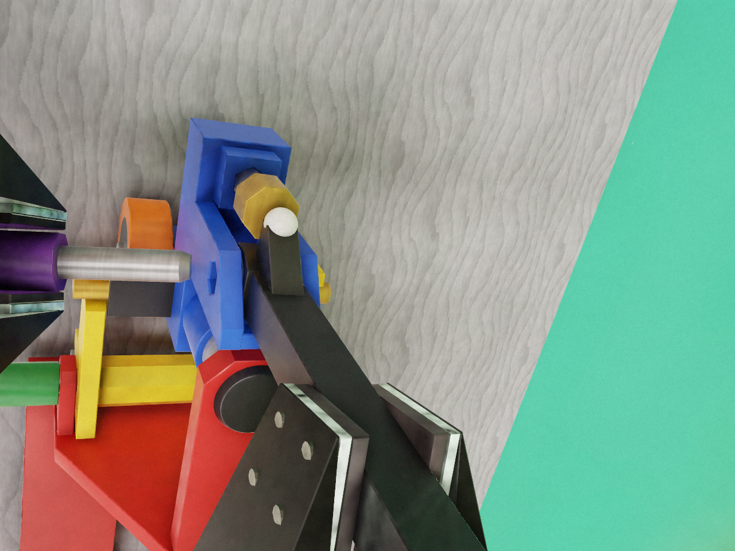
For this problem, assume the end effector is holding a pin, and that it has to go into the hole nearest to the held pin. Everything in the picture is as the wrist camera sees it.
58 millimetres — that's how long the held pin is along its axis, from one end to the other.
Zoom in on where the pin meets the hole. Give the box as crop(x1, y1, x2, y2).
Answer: crop(50, 160, 290, 400)
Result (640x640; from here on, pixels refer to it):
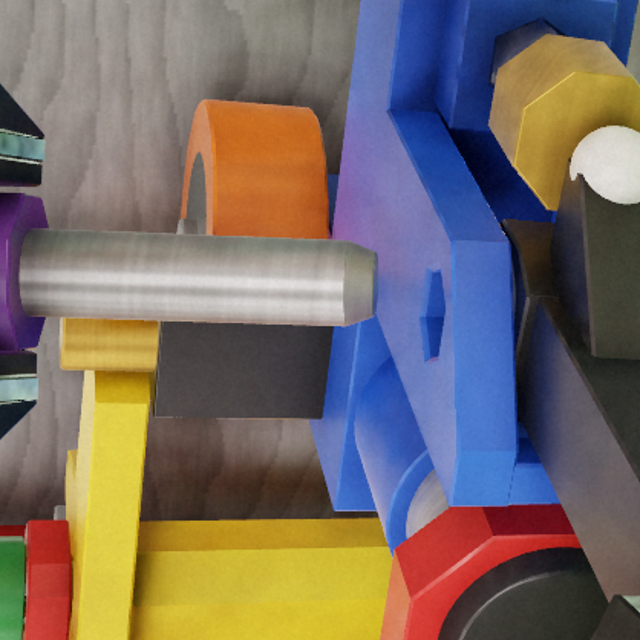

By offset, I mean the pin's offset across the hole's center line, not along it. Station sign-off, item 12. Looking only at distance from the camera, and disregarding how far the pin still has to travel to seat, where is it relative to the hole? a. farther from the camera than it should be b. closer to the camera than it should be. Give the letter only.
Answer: b

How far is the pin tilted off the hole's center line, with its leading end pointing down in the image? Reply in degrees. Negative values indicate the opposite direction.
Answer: -1

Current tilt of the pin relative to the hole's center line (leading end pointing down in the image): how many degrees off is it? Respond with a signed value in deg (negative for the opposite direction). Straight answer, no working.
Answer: -1

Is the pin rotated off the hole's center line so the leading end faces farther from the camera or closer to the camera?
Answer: Closer

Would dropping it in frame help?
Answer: Yes

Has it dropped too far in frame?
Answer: No

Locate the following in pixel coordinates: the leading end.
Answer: (375, 284)

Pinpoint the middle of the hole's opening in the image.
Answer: (433, 313)

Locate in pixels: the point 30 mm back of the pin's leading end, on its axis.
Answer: (34, 272)

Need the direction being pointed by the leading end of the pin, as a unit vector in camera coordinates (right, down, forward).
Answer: [0.99, 0.03, 0.17]

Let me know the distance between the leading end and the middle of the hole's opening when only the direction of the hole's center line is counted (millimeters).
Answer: 6.0 mm

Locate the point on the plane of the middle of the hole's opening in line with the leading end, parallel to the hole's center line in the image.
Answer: (440, 287)
